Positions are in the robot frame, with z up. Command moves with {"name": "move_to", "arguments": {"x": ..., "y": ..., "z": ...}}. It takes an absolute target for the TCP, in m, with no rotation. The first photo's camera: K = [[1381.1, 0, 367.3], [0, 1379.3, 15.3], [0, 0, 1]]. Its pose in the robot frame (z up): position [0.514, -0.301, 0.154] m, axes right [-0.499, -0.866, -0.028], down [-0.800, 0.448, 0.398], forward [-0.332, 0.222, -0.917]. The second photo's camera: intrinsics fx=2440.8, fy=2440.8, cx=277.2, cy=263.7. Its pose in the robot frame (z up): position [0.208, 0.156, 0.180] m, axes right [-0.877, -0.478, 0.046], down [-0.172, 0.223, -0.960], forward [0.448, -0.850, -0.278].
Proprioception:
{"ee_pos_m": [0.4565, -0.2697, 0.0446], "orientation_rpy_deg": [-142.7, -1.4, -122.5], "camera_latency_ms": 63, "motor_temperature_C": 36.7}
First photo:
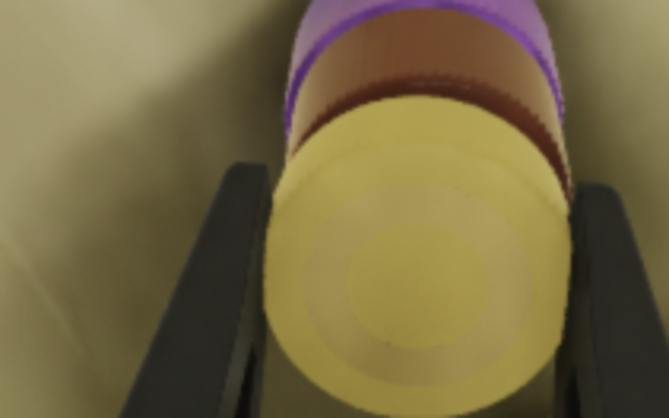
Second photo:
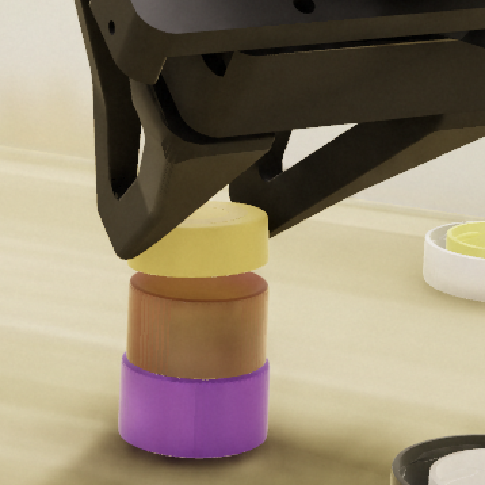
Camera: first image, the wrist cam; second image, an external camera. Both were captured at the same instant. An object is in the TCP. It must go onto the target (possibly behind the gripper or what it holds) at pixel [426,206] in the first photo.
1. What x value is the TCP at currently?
0.4565 m
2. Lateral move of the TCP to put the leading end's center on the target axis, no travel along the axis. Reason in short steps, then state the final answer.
Now at [0.4565, -0.2697, 0.0446]
Move by [0.0001, -0.0009, 0.0000]
x: 0.4565 + 0.0001 = 0.4566
y: -0.2697 - 0.0009 = -0.2706
z: 0.0446 + 0.0000 = 0.0446
So: {"name": "move_to", "arguments": {"x": 0.4566, "y": -0.2706, "z": 0.0446}}
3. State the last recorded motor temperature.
36.7 C
